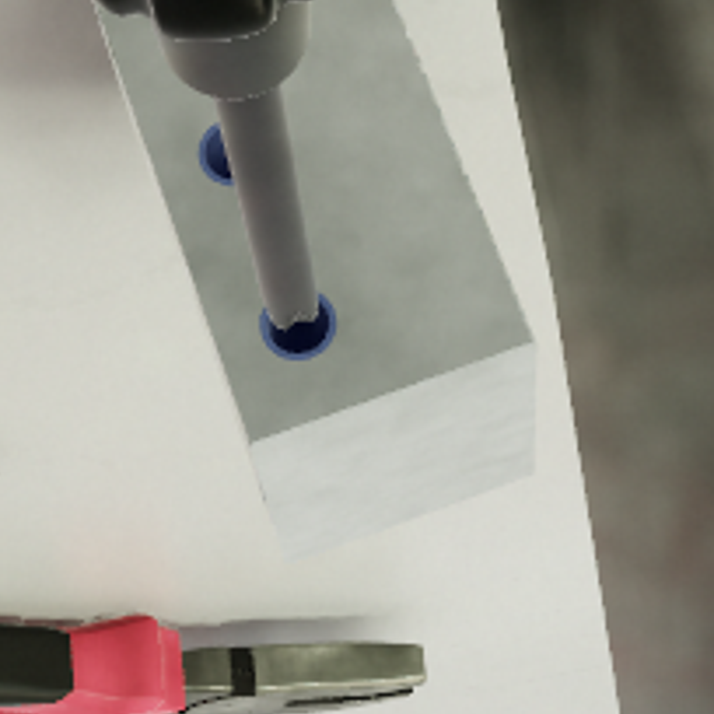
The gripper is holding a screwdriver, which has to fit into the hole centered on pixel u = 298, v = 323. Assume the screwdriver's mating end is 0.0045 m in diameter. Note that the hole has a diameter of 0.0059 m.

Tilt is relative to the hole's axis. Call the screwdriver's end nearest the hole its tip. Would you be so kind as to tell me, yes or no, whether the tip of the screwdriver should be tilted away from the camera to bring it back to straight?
No

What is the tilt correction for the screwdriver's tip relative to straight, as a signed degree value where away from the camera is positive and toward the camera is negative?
-5.9°

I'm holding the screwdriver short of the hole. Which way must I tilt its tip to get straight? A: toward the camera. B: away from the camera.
A

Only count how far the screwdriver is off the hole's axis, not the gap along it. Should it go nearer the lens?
No
